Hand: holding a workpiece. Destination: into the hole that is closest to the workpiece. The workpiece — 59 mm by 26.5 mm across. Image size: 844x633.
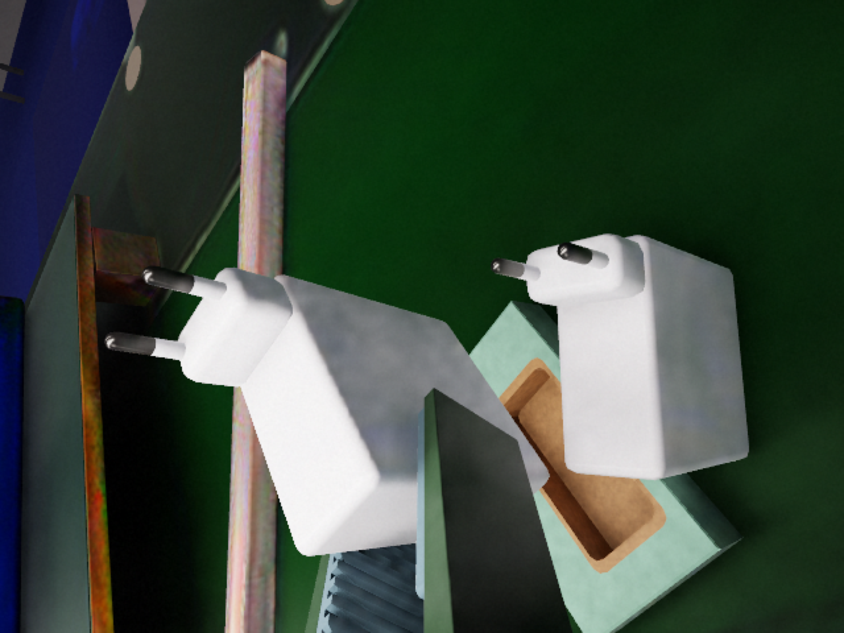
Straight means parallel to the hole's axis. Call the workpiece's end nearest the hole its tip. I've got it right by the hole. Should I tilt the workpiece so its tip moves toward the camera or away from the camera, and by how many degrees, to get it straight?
Tip toward the camera, 4°

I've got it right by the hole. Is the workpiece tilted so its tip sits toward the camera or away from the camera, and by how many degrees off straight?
Tip away from the camera, 4°

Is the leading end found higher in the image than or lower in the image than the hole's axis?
Higher

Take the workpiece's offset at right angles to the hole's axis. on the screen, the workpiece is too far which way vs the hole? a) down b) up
b

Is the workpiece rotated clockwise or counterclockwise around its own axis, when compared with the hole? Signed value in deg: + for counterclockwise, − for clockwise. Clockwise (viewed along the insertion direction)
0

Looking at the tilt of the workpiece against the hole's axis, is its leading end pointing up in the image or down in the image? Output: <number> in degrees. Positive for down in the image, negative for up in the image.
5

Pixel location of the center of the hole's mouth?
(566, 458)

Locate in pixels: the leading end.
(468, 420)

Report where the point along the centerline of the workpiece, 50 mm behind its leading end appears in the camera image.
(332, 405)

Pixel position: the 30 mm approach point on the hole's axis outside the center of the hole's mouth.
(512, 467)

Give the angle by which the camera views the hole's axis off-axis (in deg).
33°

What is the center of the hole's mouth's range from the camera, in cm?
21.2 cm

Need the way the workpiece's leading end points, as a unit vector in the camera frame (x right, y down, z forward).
[0.67, 0.19, 0.71]

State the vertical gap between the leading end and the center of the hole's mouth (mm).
49.7 mm

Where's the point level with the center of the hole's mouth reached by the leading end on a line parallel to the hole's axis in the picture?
(563, 414)
